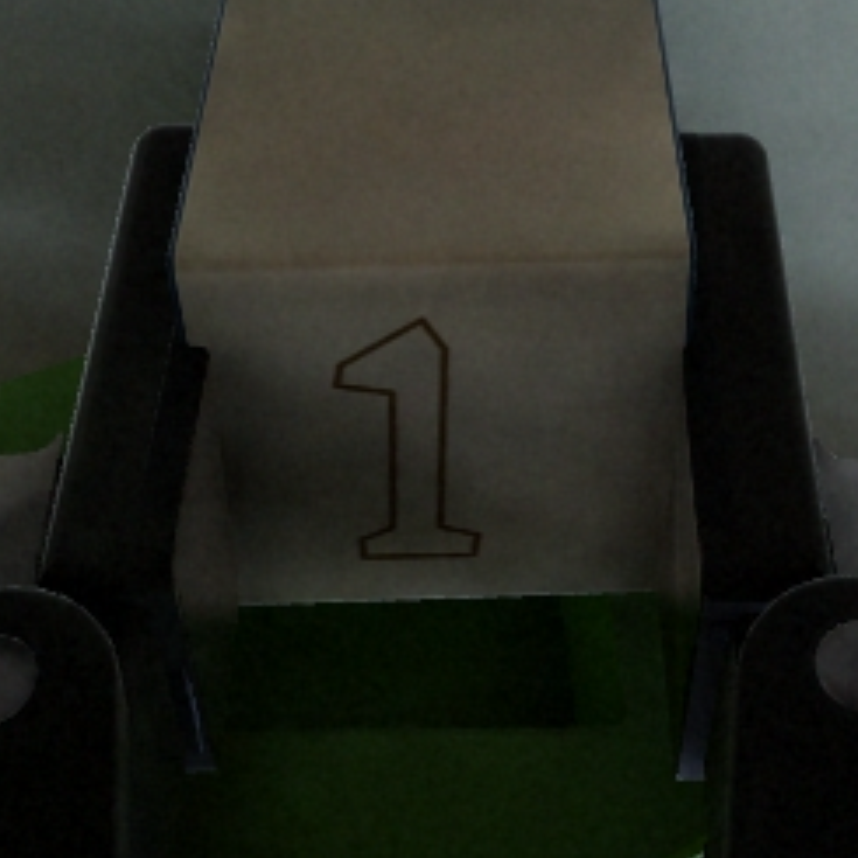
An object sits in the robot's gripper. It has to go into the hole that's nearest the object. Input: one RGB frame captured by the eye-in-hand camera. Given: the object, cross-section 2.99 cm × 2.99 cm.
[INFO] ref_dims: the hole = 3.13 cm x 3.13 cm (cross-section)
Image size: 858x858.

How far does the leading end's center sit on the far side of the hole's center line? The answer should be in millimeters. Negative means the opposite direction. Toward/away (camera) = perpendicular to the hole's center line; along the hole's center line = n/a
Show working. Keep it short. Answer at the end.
Leading end at (455, 442), hole at (395, 554)
Gap along the axis ≈ 9.6 mm
Pushed straight in, it lands at (445, 532)
Its miss has a component of 26.0 px away from the camera
Scale that way ≈ 9.99 px/mm
Offset = 26.0 / 9.99 = 2.6 mm
Final answer: 2.6

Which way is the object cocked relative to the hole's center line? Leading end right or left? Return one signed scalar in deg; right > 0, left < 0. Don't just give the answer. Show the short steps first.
Leading end at (455, 442)
20 mm back along its center line: (443, 227)
If it were straight, that would be at (480, 226)
The difference has a component of 37.0 px left
At about 15.24 px/mm, that's 37.0 / 15.24 = 2.4 mm
Its back end leans asin(2.4 / 20) = 7° that way, so its leading end points right
Final answer: 7

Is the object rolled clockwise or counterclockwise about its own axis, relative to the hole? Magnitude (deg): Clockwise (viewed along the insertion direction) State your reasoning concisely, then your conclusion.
Across its leading end, its midline runs from (248, 449) to (660, 436)
Matched to the hole, that would run from (248, 458) to (659, 427)
So it's rolled about 3° clockwise
Final answer: 3° clockwise

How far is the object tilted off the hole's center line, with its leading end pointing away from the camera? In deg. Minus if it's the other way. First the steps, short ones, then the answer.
If it were straight, the object would be seen about 45° from end-on
It's seen about 45° from end-on
Its back end leans 45 - 45 = 0°
Final answer: 0

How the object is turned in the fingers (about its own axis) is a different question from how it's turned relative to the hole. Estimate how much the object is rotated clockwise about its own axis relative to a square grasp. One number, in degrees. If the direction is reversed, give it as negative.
0
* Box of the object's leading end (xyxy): [226, 302, 679, 612]
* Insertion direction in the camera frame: [-0.12, 0.78, 0.61]
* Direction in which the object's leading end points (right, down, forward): [0.00, 0.78, 0.63]
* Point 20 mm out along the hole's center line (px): (413, 355)
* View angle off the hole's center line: 42°
